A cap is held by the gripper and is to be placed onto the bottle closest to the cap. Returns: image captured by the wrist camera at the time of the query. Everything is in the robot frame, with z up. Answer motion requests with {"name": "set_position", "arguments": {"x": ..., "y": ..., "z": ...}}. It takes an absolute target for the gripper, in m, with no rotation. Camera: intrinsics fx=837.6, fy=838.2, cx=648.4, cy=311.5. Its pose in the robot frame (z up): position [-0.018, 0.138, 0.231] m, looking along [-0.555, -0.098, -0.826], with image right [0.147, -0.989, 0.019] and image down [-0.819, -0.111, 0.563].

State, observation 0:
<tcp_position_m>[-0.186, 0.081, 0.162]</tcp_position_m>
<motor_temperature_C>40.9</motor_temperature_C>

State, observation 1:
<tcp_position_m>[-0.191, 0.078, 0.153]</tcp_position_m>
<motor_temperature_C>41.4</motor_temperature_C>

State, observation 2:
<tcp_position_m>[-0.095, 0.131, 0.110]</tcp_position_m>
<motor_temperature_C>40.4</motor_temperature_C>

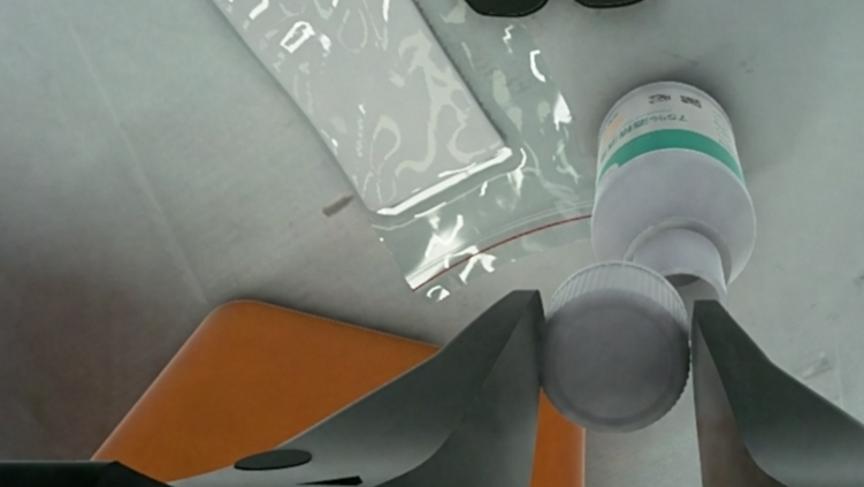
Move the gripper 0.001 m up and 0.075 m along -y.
{"name": "set_position", "arguments": {"x": -0.095, "y": 0.056, "z": 0.111}}
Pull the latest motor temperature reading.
40.4 C
